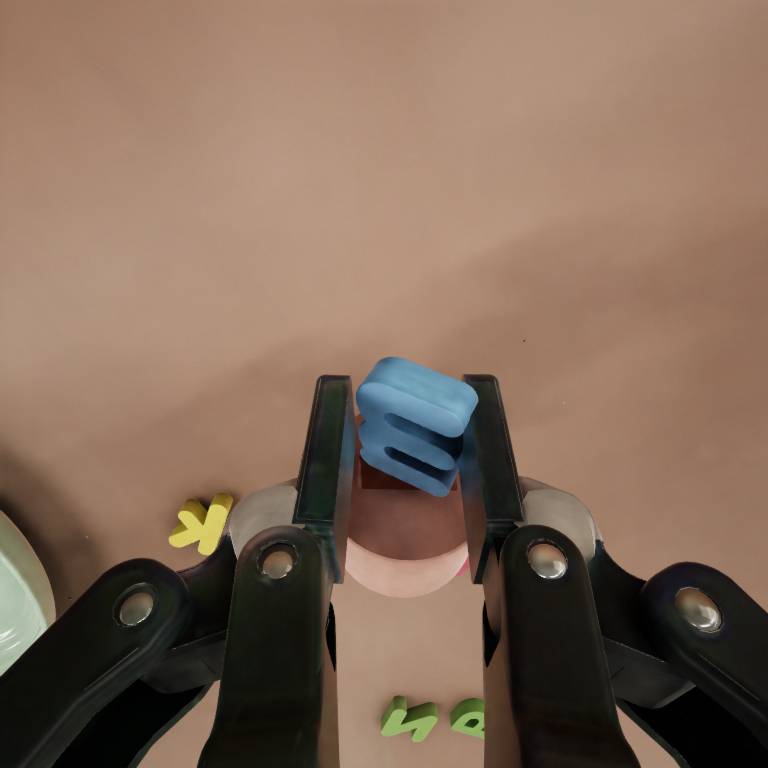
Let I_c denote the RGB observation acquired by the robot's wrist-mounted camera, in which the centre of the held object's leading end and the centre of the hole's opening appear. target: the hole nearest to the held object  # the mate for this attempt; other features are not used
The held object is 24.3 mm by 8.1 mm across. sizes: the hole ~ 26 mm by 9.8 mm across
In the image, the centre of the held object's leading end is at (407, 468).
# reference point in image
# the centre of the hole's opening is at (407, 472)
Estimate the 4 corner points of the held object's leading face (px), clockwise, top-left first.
(378, 438), (452, 473), (440, 500), (363, 462)
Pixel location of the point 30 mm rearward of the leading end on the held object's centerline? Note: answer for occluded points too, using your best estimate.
(415, 400)
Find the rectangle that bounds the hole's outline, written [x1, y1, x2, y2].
[357, 455, 457, 490]
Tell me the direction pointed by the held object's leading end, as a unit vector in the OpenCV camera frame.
[-0.01, 0.61, 0.79]
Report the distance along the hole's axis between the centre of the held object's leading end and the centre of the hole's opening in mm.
4 mm
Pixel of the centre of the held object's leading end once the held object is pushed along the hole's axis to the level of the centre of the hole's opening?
(407, 474)
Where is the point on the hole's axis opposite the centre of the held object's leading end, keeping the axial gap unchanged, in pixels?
(407, 465)
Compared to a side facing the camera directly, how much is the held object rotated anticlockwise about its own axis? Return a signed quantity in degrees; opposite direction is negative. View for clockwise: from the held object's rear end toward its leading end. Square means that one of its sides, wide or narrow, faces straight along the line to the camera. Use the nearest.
-20.5
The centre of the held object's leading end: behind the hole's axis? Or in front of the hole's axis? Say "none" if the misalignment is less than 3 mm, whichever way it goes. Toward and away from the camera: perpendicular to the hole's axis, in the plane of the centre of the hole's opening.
none
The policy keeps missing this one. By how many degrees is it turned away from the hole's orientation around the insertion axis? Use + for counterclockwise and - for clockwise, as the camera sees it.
-27.0°
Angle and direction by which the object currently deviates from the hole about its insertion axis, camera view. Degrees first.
27.0° clockwise
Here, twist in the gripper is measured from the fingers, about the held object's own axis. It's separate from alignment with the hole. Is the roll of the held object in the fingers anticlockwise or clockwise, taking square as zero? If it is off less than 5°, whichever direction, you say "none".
Clockwise
